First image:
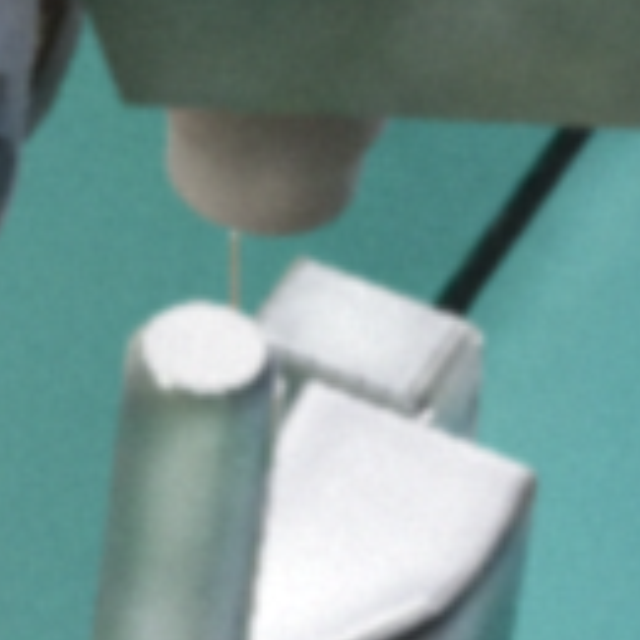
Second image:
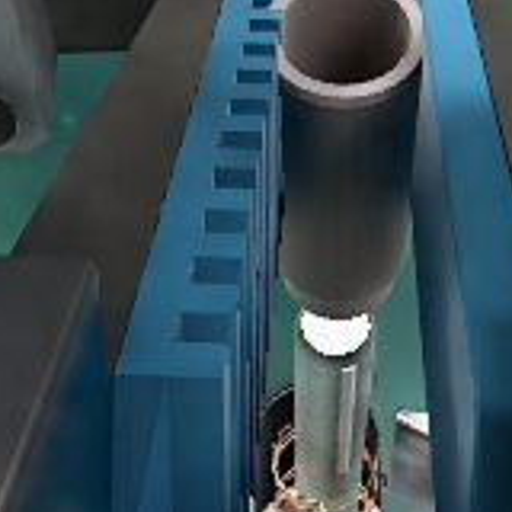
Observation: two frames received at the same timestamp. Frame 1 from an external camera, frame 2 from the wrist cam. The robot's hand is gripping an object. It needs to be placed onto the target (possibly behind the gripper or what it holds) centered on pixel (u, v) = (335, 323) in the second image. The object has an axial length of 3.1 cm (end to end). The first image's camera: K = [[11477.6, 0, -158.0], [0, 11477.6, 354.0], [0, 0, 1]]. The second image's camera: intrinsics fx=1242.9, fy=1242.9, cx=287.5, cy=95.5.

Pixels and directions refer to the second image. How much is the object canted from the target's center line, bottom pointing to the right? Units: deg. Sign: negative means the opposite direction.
+1
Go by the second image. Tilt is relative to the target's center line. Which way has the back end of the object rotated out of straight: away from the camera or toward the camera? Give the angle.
Toward the camera, 2°
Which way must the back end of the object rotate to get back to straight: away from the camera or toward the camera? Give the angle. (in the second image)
Away from the camera, 2°
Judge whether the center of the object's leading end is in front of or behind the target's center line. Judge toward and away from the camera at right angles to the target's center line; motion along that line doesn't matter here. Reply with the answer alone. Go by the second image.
In front
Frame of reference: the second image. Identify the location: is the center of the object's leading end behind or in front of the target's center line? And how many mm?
In front, 2 mm
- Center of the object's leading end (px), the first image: (262, 167)
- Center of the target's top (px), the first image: (204, 345)
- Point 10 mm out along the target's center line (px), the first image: (224, 192)
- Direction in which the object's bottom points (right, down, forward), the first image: [-0.09, 0.70, 0.71]
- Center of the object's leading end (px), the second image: (338, 269)
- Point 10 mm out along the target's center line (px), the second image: (338, 266)
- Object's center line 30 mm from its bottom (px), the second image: (343, 36)
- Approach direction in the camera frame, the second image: [0.01, 0.62, 0.78]
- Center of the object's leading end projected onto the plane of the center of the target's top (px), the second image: (335, 341)
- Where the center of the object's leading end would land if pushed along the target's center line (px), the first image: (237, 360)
